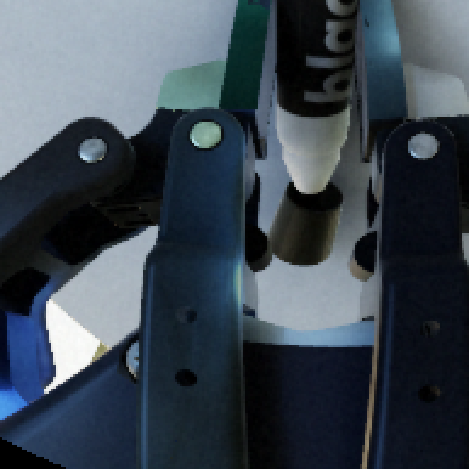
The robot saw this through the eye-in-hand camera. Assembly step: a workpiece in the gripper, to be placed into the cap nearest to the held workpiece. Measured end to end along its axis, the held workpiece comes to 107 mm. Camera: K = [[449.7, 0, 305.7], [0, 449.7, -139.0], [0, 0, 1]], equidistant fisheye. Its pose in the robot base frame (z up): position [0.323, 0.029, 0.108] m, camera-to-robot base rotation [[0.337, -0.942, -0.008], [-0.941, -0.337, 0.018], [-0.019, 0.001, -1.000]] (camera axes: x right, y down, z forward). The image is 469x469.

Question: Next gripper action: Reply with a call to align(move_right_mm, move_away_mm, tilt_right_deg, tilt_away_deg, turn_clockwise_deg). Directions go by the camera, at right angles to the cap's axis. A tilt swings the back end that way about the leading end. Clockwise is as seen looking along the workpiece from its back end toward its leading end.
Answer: align(1.8, 0.6, 9, 2, 0)
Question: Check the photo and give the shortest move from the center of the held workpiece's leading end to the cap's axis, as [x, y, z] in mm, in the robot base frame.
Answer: [0.3, -1.9, -0.3]
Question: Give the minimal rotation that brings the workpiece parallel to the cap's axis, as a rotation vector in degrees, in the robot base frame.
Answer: [0, 0, -9]
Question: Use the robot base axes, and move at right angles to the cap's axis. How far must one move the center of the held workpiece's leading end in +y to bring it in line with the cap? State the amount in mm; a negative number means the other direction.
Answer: -2
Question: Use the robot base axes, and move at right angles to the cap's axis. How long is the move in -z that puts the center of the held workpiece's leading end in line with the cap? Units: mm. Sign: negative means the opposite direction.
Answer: 0
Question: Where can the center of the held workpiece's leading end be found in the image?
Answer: (310, 184)
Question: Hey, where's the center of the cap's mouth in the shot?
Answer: (314, 193)
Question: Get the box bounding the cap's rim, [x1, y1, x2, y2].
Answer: [288, 177, 341, 211]
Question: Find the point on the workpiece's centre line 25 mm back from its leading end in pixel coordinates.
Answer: (312, 110)
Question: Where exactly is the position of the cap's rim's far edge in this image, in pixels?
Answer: (318, 178)
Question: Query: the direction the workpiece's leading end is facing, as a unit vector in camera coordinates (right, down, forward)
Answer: [-0.02, 1.00, -0.01]
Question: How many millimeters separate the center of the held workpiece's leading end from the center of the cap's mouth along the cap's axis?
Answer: 4 mm
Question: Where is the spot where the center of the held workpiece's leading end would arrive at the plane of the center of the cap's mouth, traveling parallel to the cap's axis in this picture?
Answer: (307, 193)
